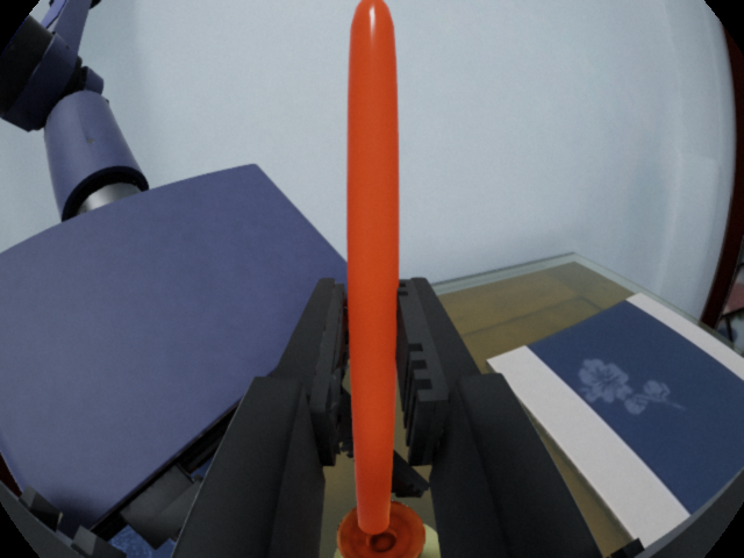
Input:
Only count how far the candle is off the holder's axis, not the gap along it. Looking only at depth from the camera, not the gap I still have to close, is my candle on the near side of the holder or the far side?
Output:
It's on the far side.
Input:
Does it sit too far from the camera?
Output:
Yes.
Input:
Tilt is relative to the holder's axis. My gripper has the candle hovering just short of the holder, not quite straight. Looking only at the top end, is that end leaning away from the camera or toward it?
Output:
Away from the camera.
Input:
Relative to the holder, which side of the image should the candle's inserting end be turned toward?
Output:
Right
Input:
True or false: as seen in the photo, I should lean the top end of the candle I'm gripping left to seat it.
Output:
True
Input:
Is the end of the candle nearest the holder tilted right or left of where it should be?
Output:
left
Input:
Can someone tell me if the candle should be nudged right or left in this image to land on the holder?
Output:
It should be nudged right.
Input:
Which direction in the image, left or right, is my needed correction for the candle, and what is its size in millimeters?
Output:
Right, 1 mm
